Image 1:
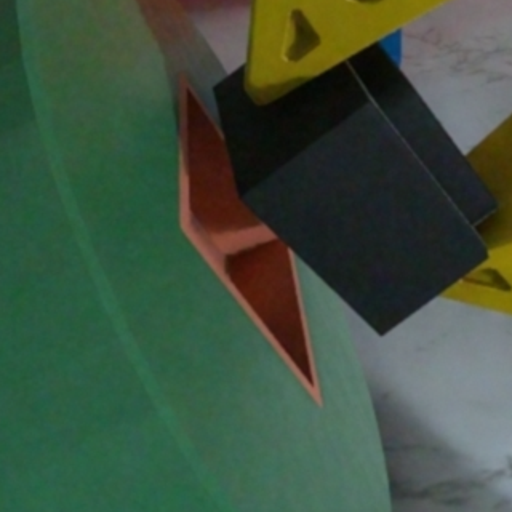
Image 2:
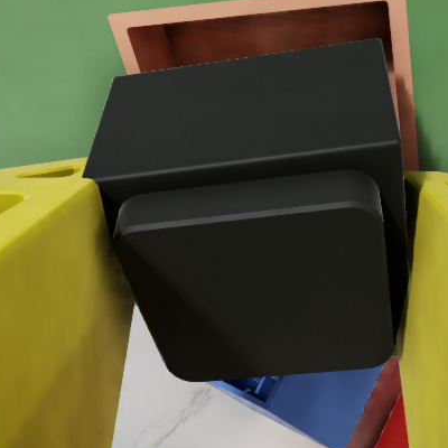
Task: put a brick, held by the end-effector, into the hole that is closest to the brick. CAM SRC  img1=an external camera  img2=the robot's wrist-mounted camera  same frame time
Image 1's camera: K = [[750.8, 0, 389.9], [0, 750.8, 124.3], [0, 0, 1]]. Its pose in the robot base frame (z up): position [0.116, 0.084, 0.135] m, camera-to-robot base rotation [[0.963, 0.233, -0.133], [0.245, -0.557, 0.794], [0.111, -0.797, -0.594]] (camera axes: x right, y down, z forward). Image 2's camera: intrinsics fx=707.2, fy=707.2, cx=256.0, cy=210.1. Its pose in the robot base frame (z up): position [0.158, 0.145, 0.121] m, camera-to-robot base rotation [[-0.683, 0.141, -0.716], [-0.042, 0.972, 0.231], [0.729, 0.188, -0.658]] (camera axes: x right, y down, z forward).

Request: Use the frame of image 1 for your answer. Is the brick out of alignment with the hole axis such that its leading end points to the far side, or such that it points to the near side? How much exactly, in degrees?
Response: far side, 2°

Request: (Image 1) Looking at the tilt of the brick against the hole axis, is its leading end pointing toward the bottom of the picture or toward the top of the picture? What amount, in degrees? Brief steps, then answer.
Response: Leading end at [292, 207]
20 mm back along its center line: [404, 123]
If it were straight, that would be at [418, 147]
The difference has a component of 27.3 px toward the top of the picture
At about 7.0 px/mm, that's 27.3 / 7.0 = 3.9 mm
Its back end leans asin(3.9 / 20) = 11° that way, so its leading end points toward the bottom of the picture
=> down, 11°

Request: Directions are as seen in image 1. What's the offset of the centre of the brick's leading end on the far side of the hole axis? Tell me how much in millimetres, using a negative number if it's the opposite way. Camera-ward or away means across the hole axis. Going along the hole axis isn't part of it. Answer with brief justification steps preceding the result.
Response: Image 1: leading end at [292, 207], hole at [248, 231]
Image 2: leading end at [266, 162], hole at [274, 130]
Let g be the gap along the axis, d the offset away from image 1's camera, and s the offset downward in image 1
s ≈ -0.4 mm
In image 1 it looks 7.1 mm out along the axis: 0.97 g + 0.24 d = 7.1
In image 2 it looks 4.2 mm out along the axis: 0.58 g + 0.81 d - 0.14 s = 4.2
Solving: g = 7.4 mm, d = -0.2 mm
=> -0.2

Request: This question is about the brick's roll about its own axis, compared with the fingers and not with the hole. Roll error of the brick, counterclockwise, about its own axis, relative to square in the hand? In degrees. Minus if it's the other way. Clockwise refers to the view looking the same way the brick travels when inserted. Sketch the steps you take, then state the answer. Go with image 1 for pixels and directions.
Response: Across its leading end, its midline runs from [222, 135] to [352, 268]
Square in the fingers, that would run from [221, 127] to [356, 278]
So it's rolled about 10° counterclockwise
=> +10

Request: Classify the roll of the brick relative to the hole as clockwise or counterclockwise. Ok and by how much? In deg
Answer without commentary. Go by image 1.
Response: clockwise, 2°

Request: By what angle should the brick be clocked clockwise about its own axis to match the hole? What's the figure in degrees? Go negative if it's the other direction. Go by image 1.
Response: -2
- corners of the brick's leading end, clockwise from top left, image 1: [211, 86], [329, 212], [382, 338], [237, 198]
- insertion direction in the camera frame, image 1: [-0.90, 0.43, 0.01]
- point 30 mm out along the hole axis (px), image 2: [218, 284]
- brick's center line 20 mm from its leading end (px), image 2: [263, 278]
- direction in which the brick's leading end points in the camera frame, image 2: [0.03, -0.68, 0.73]
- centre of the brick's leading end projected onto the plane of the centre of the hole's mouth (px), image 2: [277, 131]
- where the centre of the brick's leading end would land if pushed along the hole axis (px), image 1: [246, 229]

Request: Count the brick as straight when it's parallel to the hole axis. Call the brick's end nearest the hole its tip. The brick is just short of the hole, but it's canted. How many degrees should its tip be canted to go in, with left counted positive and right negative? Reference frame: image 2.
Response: -11°

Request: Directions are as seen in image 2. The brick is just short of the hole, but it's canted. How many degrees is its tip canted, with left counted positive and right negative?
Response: +11°
